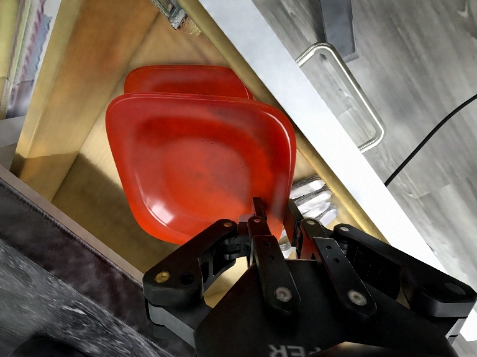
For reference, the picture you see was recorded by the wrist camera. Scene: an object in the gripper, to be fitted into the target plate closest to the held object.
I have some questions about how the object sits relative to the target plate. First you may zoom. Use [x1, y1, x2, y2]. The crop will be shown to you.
[90, 0, 370, 280]
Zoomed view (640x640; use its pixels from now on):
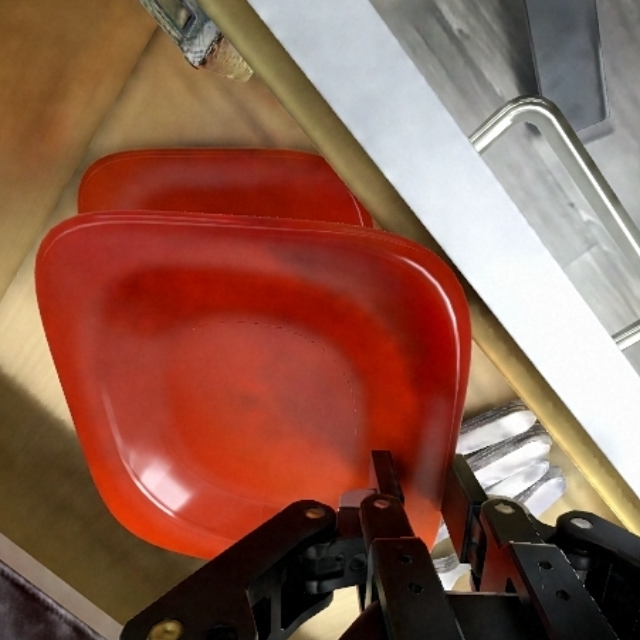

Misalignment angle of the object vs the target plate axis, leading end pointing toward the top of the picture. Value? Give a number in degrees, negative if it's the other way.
+1.4

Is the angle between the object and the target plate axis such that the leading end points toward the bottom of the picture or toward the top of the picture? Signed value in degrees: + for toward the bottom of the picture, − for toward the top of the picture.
-1.4

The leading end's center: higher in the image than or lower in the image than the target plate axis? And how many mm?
lower, 13.6 mm

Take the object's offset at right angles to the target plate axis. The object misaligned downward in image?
Yes
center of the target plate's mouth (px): [224, 319]
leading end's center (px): [259, 415]
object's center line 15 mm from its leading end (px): [244, 436]
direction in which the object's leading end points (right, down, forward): [0.20, -0.50, 0.84]
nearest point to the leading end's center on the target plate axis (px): [148, 374]
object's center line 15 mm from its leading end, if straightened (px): [244, 435]
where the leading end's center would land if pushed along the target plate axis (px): [308, 349]
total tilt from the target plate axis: 1.5°
